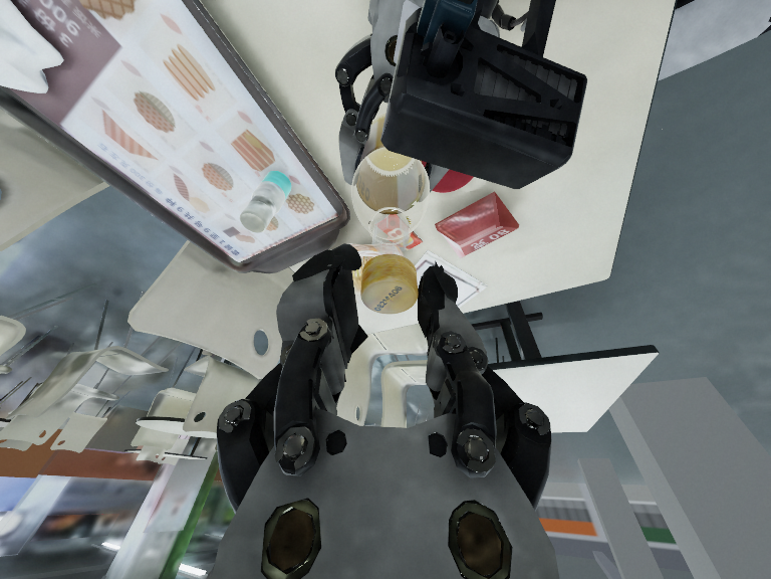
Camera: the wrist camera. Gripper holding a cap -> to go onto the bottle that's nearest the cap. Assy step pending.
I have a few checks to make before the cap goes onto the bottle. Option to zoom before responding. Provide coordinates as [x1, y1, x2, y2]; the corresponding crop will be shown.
[340, 190, 460, 310]
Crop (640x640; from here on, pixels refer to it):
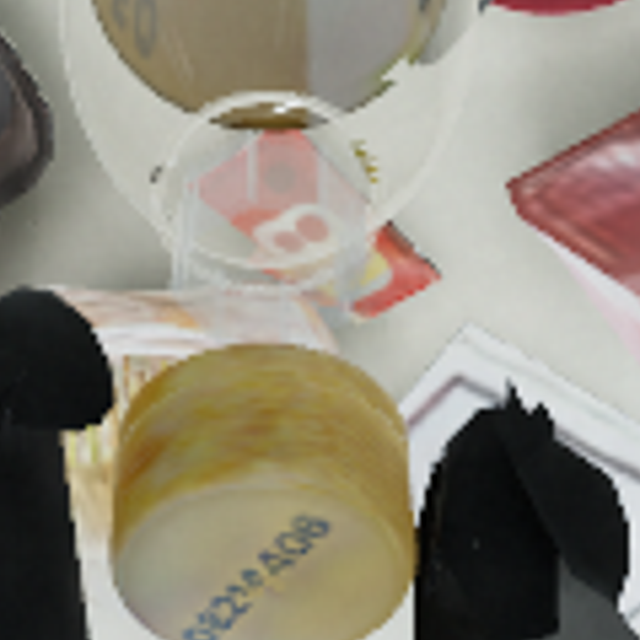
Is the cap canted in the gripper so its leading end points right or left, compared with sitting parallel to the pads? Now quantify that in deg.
Left, 0.5 degrees
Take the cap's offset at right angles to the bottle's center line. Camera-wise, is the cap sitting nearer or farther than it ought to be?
nearer
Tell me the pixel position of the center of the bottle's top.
(268, 279)
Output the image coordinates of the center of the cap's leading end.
(261, 449)
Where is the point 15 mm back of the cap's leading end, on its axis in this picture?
(262, 564)
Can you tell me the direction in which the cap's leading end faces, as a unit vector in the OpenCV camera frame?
[0.01, -0.76, 0.65]
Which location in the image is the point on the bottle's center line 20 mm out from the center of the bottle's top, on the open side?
(266, 395)
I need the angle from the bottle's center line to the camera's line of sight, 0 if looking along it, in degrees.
38.6 degrees
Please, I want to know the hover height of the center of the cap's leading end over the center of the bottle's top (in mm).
32.5 mm
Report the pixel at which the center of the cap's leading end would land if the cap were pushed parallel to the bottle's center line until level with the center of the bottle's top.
(266, 249)
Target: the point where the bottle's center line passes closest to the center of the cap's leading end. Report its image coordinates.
(264, 479)
